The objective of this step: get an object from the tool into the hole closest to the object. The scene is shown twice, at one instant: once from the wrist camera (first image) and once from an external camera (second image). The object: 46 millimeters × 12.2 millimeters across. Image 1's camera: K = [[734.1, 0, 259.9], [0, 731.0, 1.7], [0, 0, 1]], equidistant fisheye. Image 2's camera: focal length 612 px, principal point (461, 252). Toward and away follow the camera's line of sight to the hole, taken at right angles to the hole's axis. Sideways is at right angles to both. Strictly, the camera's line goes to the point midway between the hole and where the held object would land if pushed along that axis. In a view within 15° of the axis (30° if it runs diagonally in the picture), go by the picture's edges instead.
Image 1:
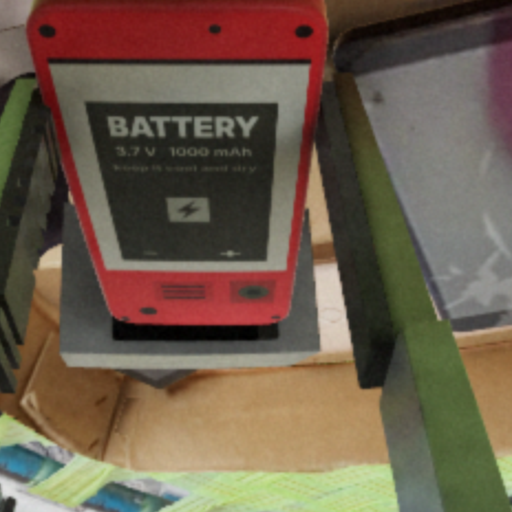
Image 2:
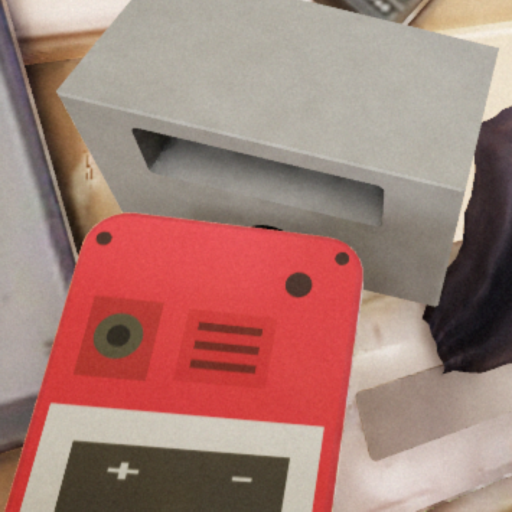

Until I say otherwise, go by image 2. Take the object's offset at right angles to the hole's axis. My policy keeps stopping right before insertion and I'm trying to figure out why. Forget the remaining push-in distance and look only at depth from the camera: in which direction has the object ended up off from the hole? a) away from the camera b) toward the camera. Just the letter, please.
a
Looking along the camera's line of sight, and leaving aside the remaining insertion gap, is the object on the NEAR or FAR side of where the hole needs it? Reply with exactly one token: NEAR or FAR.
FAR
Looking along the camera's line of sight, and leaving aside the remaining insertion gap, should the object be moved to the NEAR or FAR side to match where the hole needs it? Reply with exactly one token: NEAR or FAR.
NEAR
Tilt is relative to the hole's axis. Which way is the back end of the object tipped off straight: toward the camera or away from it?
The back end is tipped away from the camera.
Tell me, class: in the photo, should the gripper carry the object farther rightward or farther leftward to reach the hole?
It should carry it farther leftward.
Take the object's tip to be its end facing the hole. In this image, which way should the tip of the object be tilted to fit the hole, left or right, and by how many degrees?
Right, 12.7 degrees
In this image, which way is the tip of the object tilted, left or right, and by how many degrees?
Left, 12.7 degrees
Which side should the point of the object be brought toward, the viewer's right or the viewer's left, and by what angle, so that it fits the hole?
The viewer's right, 12.7°
